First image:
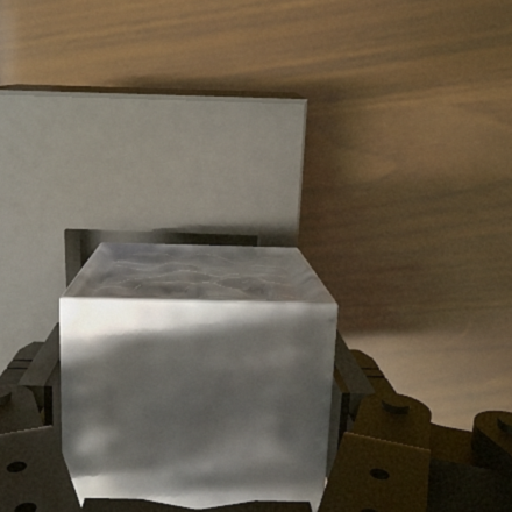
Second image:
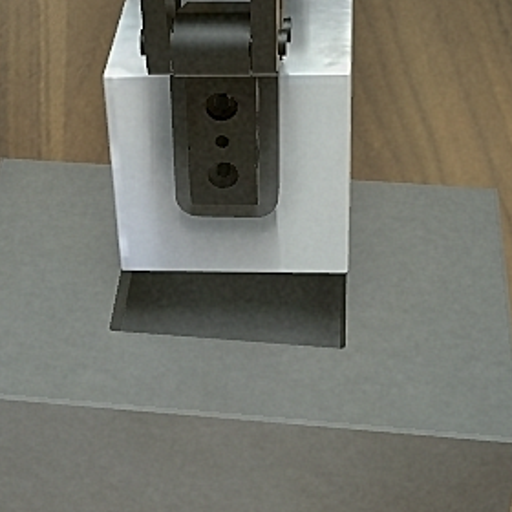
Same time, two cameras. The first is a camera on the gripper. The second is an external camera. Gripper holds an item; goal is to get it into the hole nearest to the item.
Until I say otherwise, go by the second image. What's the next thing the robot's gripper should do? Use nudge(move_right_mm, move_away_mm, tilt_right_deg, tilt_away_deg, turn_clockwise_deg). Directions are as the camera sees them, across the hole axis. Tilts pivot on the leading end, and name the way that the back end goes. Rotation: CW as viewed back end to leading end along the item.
nudge(-0.9, -11.0, 4, -3, 0)
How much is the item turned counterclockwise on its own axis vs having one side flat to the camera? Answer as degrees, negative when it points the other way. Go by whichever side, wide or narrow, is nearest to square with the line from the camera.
-5
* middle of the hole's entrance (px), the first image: (161,319)
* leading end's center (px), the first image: (197,334)
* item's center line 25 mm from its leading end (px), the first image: (196,371)
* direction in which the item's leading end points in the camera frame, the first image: [-0.02, -0.19, 0.98]
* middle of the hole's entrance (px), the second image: (234,263)
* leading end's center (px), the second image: (240,208)
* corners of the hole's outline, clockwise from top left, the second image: (137,188), (347,202), (345,349), (108,330)
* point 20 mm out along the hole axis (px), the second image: (237,195)
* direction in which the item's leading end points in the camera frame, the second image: [0.10, 0.81, 0.58]
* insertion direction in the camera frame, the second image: [0.03, 0.77, 0.64]
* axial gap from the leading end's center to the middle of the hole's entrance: 8 mm
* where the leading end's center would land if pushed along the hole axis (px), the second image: (239,235)
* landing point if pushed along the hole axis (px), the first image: (199,322)
